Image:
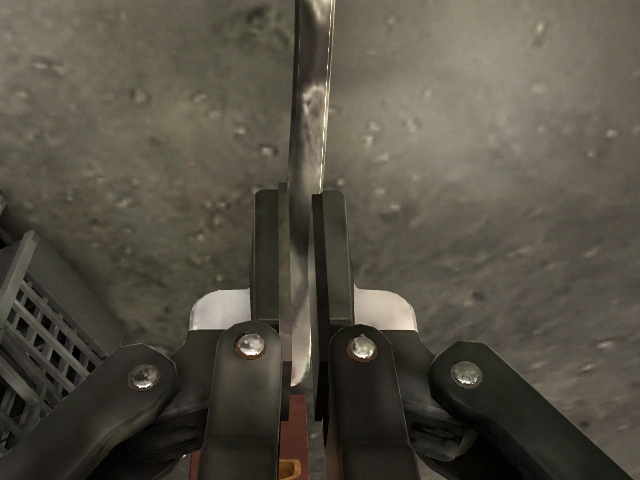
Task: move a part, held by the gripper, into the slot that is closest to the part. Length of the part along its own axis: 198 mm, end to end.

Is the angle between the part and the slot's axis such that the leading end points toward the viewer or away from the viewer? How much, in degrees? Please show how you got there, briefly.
Leading end at [288, 383]
50 mm back along its center line: [295, 278]
If it were straight, that would be at [296, 250]
The difference has a component of 25.2 px toward the viewer
At about 2.36 px/mm, that's 25.2 / 2.36 = 10.7 mm
Its rear end leans asin(10.7 / 50) = 12° that way, so its leading end points away from the viewer
Answer: 12° away
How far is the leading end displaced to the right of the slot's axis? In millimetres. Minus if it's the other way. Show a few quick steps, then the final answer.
Leading end at [288, 383], slot at [267, 471]
Gap along the axis ≈ 33.9 mm
Pushed straight in, it lands at [284, 456]
Its miss has a component of 16.2 px to the right
Scale that way ≈ 3.09 px/mm
Offset = 16.2 / 3.09 = 5.2 mm
Answer: 5.2
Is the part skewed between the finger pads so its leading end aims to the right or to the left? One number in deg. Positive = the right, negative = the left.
-1
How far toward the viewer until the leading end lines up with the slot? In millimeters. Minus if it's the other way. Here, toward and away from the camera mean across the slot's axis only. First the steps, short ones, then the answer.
Leading end at [288, 383], slot at [267, 471]
Gap along the axis ≈ 33.9 mm
Pushed straight in, it lands at [284, 456]
Its miss has a component of 14.9 px away from the viewer
Scale that way ≈ 2.54 px/mm
Offset = 14.9 / 2.54 = 5.9 mm
Answer: 5.9
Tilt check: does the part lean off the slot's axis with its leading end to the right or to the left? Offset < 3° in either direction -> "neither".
neither
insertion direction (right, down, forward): [-0.06, 0.81, 0.58]
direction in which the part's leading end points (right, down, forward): [-0.06, 0.67, 0.74]
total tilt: 12°
